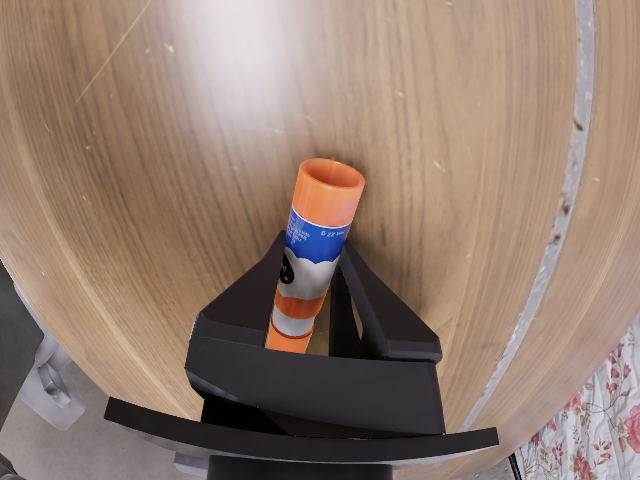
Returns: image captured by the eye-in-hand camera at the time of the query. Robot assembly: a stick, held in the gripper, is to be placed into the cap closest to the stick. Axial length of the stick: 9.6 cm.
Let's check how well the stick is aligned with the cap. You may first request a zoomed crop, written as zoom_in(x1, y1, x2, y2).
zoom_in(180, 150, 420, 390)
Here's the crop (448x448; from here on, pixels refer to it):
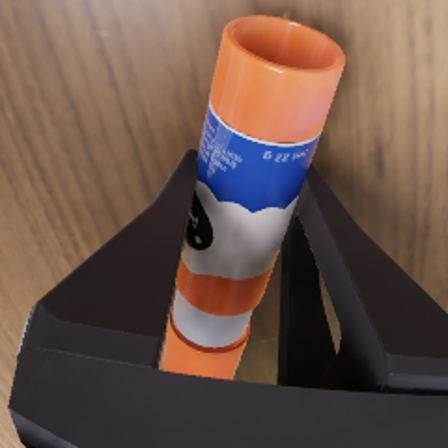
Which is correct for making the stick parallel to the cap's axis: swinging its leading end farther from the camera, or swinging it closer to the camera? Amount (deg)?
closer, 5.4 degrees
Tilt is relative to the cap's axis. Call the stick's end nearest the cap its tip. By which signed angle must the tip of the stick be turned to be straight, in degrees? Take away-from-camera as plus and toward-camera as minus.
-5.4°
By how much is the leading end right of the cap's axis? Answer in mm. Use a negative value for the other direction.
-0.4
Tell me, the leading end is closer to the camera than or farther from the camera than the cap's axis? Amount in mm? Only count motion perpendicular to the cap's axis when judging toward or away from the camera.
closer, 4.3 mm
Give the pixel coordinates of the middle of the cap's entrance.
[210, 321]
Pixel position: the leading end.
[210, 316]
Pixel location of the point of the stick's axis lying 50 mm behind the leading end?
[241, 201]
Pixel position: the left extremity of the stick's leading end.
[173, 306]
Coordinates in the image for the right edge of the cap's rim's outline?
[247, 330]
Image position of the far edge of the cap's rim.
[216, 295]
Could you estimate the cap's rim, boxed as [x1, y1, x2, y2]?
[172, 294, 247, 351]
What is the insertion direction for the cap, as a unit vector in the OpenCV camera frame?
[-0.23, 0.82, 0.52]
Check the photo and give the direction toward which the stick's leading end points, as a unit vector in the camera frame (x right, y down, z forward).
[-0.22, 0.77, 0.60]
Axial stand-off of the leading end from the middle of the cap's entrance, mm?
7.2 mm
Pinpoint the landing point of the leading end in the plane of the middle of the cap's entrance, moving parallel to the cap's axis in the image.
[206, 330]
